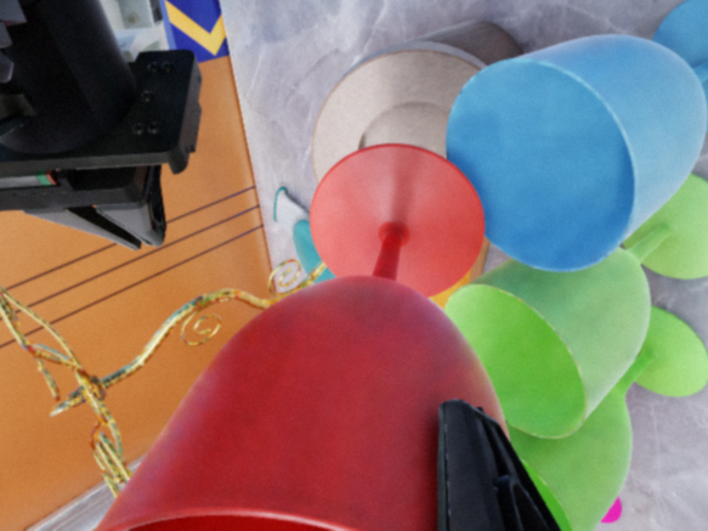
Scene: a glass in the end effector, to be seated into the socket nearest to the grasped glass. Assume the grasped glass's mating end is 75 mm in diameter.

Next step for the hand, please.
Move the glass 4.7 mm right and 21.0 mm away from the camera. Then slide it straight in.
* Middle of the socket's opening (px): (415, 160)
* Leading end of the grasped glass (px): (395, 226)
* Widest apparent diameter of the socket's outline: 118 px
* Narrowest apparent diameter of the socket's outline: 111 px
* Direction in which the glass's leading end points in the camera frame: [0.14, -0.47, 0.87]
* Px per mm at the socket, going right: 1.5
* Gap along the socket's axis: 136.9 mm
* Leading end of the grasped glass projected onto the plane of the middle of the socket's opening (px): (413, 128)
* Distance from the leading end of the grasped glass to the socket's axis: 21.5 mm
